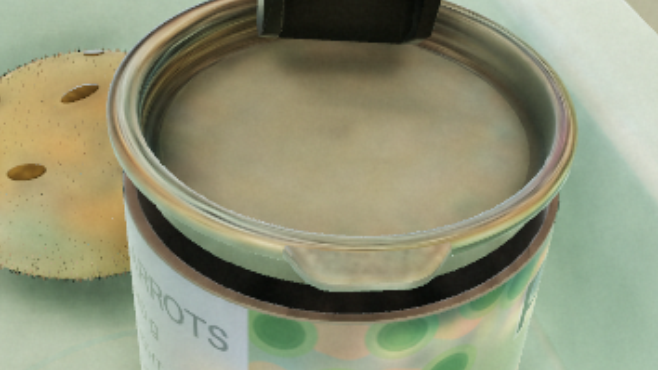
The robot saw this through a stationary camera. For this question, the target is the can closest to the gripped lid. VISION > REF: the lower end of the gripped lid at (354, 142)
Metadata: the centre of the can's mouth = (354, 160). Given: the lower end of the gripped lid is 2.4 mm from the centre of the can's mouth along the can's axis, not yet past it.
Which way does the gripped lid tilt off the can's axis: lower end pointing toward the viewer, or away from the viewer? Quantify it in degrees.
0°
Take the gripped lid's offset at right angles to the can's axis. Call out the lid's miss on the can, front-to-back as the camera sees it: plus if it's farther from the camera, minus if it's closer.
+1 mm
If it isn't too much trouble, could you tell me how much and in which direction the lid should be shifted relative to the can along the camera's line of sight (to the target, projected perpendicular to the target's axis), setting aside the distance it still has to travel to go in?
1 mm toward the camera
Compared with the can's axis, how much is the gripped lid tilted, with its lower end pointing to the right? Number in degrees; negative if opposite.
0
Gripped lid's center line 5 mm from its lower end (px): (356, 116)
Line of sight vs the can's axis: 50°
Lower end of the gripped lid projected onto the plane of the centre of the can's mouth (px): (353, 155)
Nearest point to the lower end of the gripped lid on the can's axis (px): (356, 148)
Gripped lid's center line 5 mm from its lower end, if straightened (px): (356, 116)
